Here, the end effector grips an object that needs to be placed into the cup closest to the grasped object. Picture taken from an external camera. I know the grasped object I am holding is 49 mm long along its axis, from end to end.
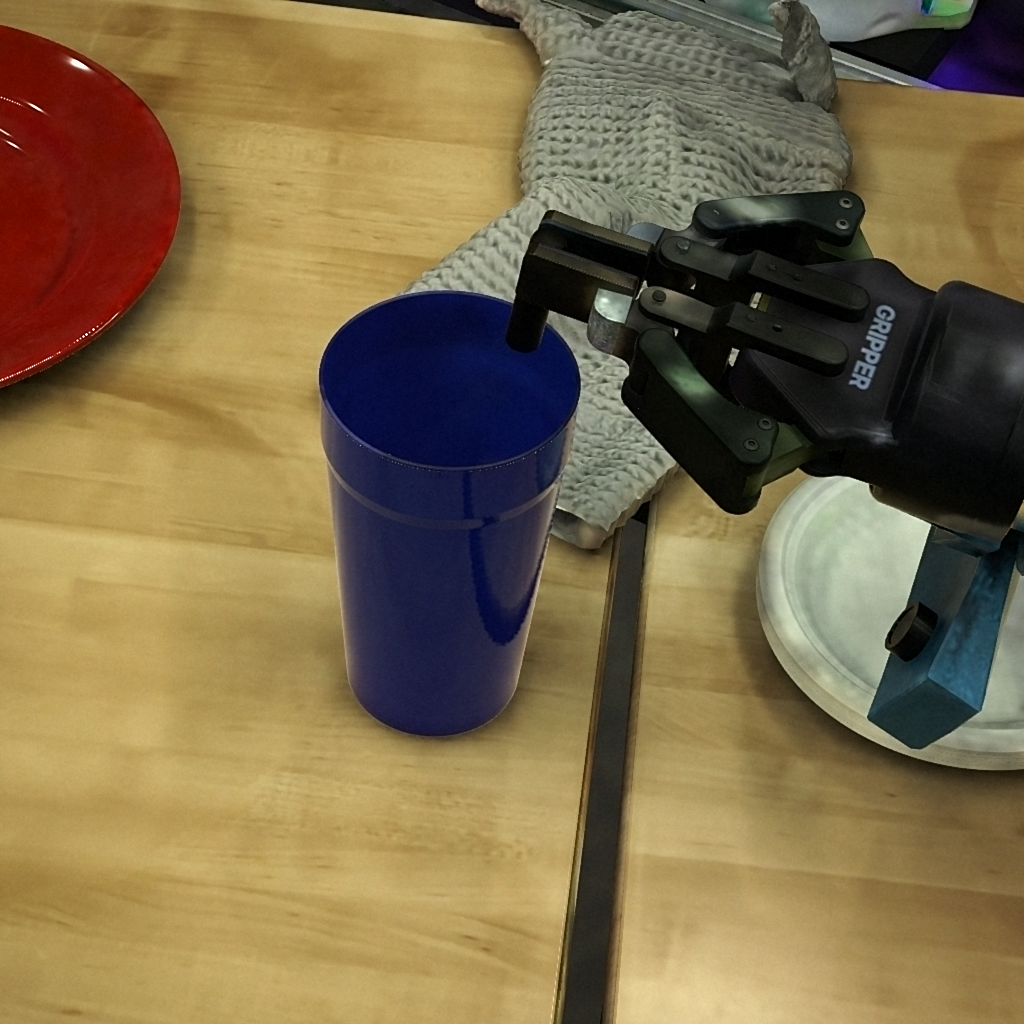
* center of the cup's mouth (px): (450, 376)
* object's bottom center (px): (522, 339)
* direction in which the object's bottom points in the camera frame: [-0.17, 0.61, 0.77]
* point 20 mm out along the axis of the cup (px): (452, 331)
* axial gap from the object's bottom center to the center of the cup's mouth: 12 mm
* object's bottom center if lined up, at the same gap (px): (451, 349)
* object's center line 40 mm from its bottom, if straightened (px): (529, 246)
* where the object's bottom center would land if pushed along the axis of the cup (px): (520, 366)

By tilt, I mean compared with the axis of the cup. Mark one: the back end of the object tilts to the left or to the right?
right

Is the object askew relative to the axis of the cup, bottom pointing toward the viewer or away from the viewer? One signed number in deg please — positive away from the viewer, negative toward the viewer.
6

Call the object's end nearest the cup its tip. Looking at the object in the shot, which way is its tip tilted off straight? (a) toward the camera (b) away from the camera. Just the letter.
b

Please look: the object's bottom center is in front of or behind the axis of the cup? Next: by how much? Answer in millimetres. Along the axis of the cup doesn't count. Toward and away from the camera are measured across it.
behind, 7 mm

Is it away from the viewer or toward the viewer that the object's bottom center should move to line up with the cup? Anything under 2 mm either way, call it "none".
toward
